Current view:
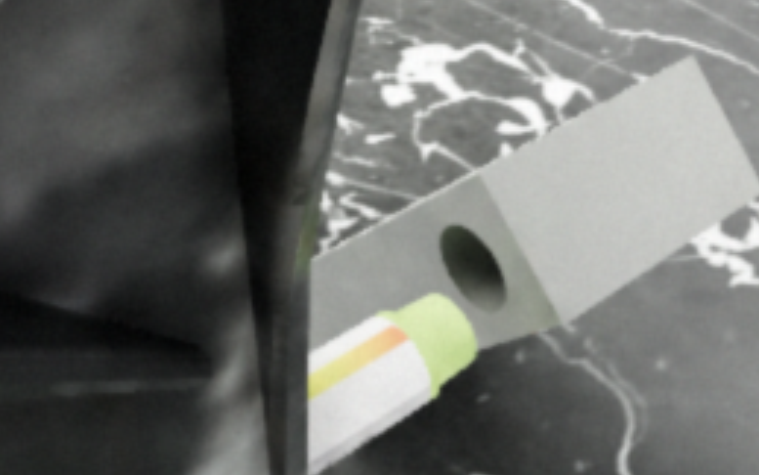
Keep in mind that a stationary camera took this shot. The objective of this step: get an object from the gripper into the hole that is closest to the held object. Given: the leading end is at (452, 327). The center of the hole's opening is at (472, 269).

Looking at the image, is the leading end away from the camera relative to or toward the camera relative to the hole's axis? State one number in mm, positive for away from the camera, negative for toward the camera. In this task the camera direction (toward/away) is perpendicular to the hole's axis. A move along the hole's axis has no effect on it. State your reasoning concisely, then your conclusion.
Leading end at (452, 327), hole at (472, 269)
Gap along the axis ≈ 9.5 mm
Pushed straight in, it lands at (515, 287)
Its miss has a component of 26.7 px toward the camera
Scale that way ≈ 4.23 px/mm
Offset = 26.7 / 4.23 = 6.3 mm
Answer: -6.3
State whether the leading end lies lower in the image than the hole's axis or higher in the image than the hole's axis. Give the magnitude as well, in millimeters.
lower, 4.4 mm
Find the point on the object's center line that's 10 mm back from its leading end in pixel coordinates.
(379, 372)
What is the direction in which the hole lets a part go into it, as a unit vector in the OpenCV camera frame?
[0.66, -0.44, 0.61]
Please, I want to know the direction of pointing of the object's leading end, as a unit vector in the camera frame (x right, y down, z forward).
[0.66, -0.43, 0.62]
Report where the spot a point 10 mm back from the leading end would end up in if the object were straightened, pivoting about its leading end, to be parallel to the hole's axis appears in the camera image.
(379, 372)
